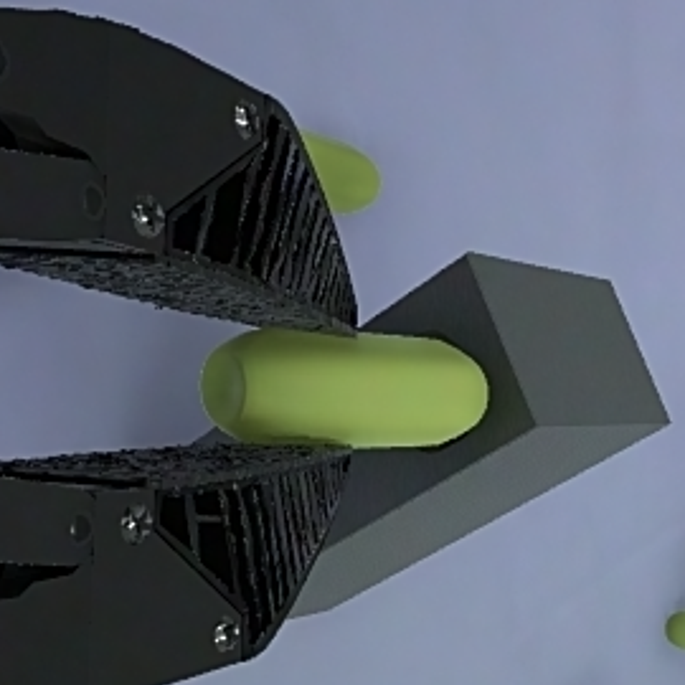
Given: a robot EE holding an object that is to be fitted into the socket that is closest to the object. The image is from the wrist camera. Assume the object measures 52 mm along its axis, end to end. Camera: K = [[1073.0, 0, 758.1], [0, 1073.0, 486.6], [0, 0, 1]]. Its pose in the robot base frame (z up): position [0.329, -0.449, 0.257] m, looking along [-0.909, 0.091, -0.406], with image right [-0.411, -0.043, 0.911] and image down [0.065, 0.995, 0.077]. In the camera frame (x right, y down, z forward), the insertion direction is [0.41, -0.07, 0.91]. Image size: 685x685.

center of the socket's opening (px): (430,391)
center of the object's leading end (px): (465,393)
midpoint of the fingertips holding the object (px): (330,390)
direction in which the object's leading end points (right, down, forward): [0.52, -0.05, 0.85]
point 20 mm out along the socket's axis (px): (358,390)
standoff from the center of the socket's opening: 1.0 mm
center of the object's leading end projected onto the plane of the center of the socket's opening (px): (469,393)

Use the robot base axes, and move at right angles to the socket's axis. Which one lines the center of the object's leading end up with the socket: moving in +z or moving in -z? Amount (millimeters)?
-z, 9.9 mm

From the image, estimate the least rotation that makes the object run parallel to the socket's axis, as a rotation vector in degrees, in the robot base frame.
[0, -7, 0]

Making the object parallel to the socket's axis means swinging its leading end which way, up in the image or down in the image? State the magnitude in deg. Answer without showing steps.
0°

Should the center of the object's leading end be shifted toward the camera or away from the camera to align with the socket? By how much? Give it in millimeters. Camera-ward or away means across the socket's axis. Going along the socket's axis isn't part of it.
away, 9.9 mm

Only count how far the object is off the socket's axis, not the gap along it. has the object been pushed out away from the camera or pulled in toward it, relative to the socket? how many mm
pulled in toward the camera, 9.9 mm

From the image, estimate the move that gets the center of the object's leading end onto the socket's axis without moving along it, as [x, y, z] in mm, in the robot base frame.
[0.0, 0.1, -9.9]

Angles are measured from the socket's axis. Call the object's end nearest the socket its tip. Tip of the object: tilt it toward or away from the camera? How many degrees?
Away, 7°

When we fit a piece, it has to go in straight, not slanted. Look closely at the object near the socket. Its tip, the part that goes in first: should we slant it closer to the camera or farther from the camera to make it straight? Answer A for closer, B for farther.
B
